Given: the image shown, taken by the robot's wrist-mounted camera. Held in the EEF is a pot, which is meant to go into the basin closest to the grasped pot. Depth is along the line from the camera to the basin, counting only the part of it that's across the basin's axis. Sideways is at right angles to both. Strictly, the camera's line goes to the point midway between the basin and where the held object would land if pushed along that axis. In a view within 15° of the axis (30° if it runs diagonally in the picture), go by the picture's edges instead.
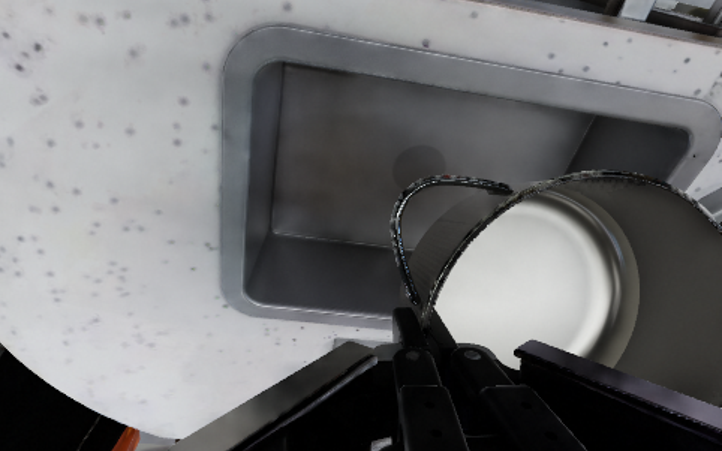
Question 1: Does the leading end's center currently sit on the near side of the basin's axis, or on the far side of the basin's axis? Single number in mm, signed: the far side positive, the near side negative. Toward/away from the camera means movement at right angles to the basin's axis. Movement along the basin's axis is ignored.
20

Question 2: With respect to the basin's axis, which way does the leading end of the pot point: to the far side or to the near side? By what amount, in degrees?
24 degrees to the far side

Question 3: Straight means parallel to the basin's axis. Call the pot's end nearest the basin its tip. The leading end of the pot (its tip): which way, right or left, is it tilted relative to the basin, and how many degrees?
Left, 17°

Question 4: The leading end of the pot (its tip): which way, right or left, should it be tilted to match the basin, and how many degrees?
Right, 17°

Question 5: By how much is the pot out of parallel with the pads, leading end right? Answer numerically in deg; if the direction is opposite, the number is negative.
-5

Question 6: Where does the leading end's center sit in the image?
(507, 297)

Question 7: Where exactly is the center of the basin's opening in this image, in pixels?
(441, 230)

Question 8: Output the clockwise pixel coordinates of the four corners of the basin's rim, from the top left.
(254, 56), (703, 132), (555, 336), (242, 304)

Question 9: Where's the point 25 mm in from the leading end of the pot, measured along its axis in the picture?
(534, 313)

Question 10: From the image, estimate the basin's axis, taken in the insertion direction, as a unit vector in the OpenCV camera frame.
[-0.02, -0.59, 0.80]

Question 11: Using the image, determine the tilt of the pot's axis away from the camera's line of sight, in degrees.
32

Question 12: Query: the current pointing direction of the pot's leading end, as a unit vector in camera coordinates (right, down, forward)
[-0.10, -0.14, 0.99]

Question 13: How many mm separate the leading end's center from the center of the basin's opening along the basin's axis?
46 mm

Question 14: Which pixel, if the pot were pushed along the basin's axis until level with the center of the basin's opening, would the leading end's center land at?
(480, 242)

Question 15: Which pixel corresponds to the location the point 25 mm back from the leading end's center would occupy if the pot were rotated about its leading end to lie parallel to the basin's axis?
(525, 336)

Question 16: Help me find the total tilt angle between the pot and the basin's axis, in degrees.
29
